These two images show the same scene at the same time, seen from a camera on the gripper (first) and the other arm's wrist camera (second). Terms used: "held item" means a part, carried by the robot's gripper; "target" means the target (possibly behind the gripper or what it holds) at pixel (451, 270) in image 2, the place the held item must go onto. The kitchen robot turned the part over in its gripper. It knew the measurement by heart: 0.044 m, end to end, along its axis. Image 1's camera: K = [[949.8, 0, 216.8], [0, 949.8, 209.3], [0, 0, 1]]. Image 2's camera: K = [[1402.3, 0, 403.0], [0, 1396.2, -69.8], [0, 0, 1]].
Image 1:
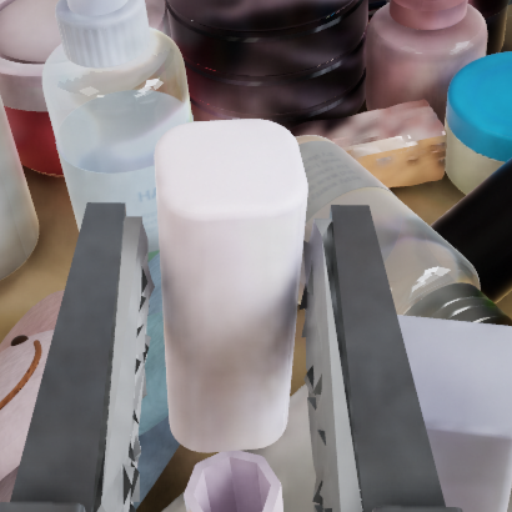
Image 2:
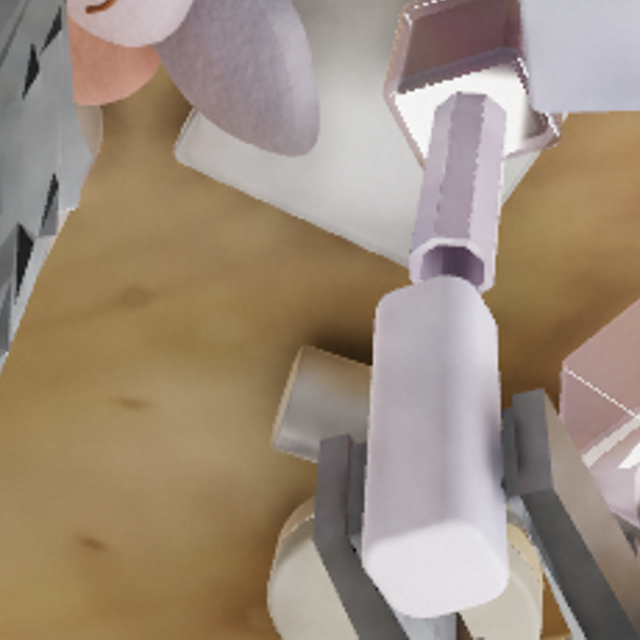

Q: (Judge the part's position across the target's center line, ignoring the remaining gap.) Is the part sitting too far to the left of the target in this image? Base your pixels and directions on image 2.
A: Yes

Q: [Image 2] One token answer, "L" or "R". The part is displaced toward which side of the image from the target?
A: L

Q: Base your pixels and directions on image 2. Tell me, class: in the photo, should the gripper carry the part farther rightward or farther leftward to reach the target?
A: It should carry it farther rightward.

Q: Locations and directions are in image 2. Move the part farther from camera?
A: Yes

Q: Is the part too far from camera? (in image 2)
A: No

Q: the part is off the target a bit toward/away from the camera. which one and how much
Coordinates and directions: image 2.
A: toward, 4.0 mm

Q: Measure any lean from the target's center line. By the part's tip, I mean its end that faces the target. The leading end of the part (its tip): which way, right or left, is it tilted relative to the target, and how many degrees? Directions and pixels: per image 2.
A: Left, 6°

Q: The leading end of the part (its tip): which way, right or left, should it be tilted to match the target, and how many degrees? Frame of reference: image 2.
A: Right, 6°

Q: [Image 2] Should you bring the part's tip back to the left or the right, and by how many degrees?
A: The right, 6°
